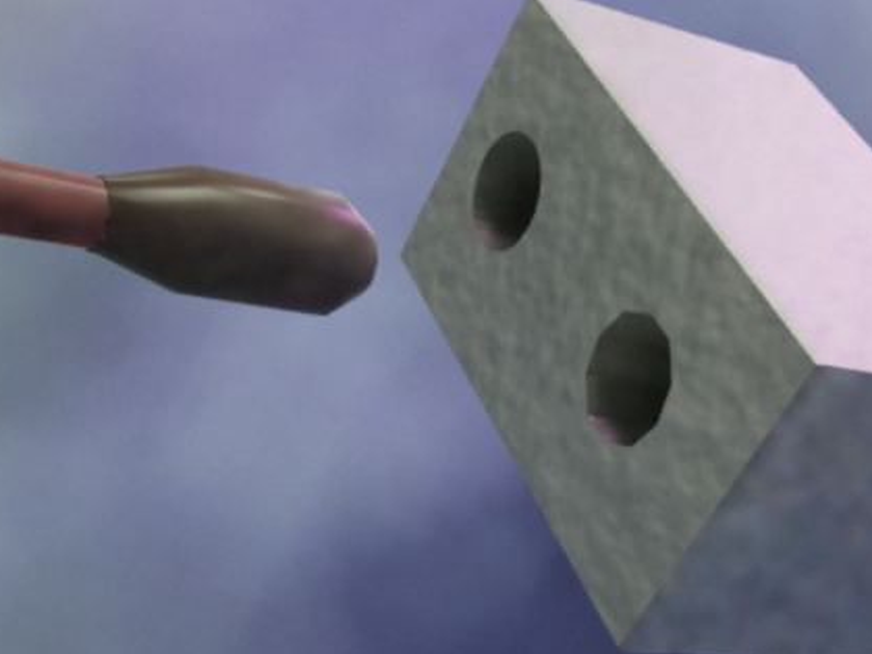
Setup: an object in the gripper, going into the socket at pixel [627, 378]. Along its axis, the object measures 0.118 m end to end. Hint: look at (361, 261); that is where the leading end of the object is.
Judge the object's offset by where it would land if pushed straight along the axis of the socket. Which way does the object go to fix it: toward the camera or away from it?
Away from the camera, 8 mm.
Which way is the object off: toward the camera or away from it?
Toward the camera, 8 mm.
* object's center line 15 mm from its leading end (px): (166, 227)
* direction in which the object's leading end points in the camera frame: [0.83, 0.05, 0.55]
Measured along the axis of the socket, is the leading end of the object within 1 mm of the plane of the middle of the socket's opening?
no
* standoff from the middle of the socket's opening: 32 mm
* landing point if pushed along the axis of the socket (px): (699, 321)
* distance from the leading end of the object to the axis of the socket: 10 mm
